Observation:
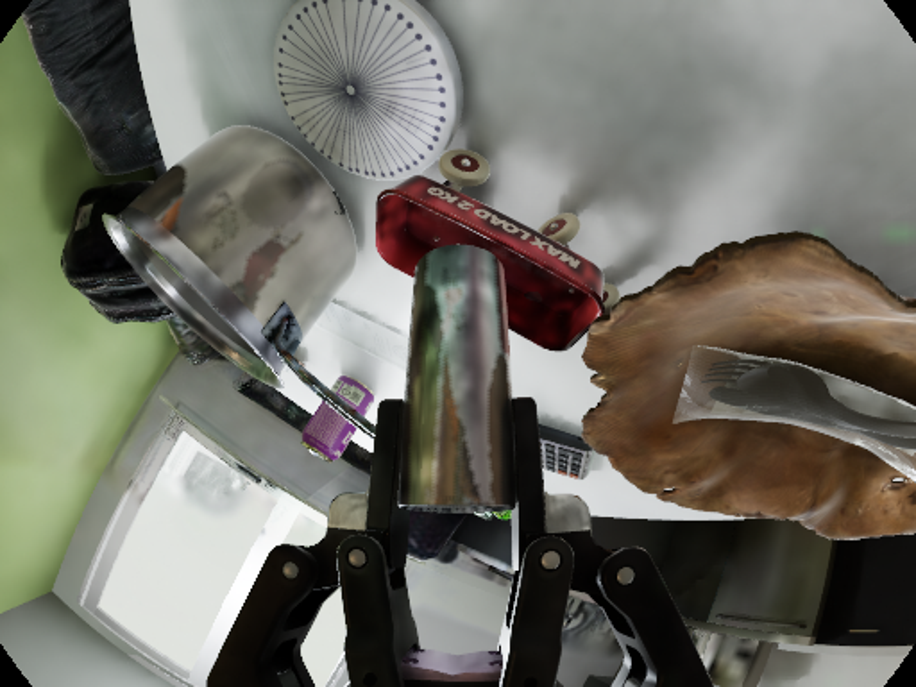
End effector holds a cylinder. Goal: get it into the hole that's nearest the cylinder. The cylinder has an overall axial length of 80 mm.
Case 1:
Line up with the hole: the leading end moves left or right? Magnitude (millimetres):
6.6 mm right
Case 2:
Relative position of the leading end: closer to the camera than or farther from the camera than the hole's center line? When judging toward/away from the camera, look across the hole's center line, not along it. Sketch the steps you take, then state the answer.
Leading end at (459, 274), hole at (478, 277)
Gap along the axis ≈ 11.3 mm
Pushed straight in, it lands at (472, 254)
Its miss has a component of 16.5 px closer to the camera
Scale that way ≈ 1.59 px/mm
Offset = 16.5 / 1.59 = 10.4 mm
=> closer
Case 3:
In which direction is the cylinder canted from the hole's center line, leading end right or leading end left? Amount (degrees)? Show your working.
Leading end at (459, 274)
50 mm back along its center line: (458, 406)
If it were straight, that would be at (386, 388)
The difference has a component of 70.3 px right
At about 3.35 px/mm, that's 70.3 / 3.35 = 21.0 mm
Its rear end leans asin(21.0 / 50) = 25° that way, so its leading end points left
=> 25 deg left
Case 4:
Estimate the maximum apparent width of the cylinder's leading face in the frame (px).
89
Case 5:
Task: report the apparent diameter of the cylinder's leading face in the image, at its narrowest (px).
56
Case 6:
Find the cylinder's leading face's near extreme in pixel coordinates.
(474, 244)
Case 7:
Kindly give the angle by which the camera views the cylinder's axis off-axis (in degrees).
50
